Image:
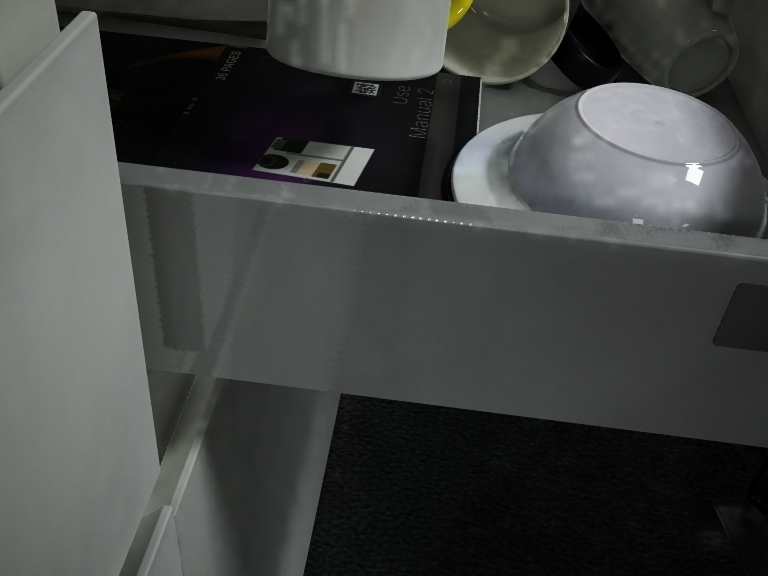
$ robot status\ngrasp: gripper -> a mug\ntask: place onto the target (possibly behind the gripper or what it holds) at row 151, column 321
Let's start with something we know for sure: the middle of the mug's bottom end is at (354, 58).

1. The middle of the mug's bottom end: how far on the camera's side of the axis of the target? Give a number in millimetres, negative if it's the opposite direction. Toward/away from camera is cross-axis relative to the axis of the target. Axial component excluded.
-0.8
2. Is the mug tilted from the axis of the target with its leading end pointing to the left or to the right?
Left
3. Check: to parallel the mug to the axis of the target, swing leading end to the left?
No
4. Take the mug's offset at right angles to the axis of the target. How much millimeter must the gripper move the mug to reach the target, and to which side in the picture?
13.6 mm to the left
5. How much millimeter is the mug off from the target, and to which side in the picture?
13.6 mm to the right
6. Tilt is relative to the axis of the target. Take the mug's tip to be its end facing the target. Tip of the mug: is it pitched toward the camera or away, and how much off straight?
Toward, 12°
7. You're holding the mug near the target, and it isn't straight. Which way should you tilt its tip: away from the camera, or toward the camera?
away
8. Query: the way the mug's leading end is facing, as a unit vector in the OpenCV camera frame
[-0.11, 0.88, 0.46]
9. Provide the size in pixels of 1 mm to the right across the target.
2.0
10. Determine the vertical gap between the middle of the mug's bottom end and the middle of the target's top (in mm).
49.0
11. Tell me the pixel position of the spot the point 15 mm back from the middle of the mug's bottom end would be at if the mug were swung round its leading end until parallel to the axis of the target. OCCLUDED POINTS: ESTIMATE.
(356, 26)
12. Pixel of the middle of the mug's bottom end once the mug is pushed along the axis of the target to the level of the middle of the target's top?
(349, 152)
